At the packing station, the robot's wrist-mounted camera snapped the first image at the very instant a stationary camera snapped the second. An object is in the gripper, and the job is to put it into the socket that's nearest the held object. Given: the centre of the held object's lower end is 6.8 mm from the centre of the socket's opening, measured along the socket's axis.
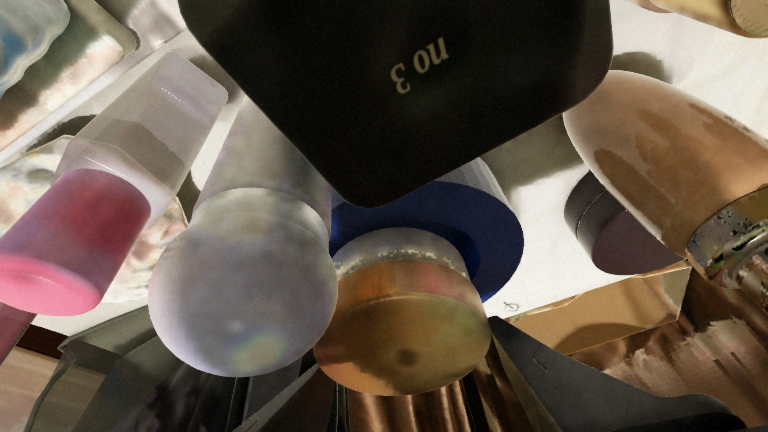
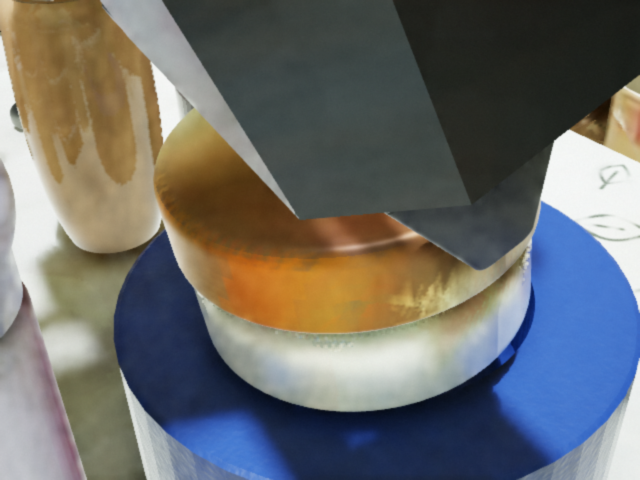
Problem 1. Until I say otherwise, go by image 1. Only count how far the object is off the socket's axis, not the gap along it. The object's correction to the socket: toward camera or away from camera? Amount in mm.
Away from camera, 4.4 mm.
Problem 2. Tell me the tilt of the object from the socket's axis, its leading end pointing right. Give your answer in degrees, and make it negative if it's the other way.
2
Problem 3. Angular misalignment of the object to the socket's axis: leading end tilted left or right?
Right
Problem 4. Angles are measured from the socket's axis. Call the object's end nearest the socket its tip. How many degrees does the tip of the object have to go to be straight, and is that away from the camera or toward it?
7°, toward the camera
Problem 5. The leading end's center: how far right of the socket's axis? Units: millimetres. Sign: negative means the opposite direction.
-8.0
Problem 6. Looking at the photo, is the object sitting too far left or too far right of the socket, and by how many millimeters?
Too far left, 8.0 mm
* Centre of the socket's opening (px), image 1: (410, 272)
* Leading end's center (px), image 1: (395, 280)
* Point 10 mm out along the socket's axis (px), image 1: (413, 288)
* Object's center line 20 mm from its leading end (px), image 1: (399, 314)
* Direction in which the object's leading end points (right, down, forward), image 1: [-0.05, -0.59, 0.81]
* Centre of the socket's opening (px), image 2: (372, 285)
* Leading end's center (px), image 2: (364, 287)
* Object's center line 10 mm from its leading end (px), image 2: (359, 251)
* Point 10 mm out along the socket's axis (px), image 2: (372, 250)
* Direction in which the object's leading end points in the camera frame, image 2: [0.14, 0.77, 0.62]
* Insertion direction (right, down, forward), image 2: [0.03, 0.82, 0.58]
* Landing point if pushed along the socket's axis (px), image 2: (364, 311)
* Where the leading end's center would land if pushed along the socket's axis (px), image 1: (394, 269)
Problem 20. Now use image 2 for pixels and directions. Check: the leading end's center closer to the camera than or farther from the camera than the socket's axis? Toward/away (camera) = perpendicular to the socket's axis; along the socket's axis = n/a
Closer
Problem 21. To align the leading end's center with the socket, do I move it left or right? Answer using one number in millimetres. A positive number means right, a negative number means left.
1.6
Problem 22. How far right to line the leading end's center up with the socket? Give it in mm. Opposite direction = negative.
1.6
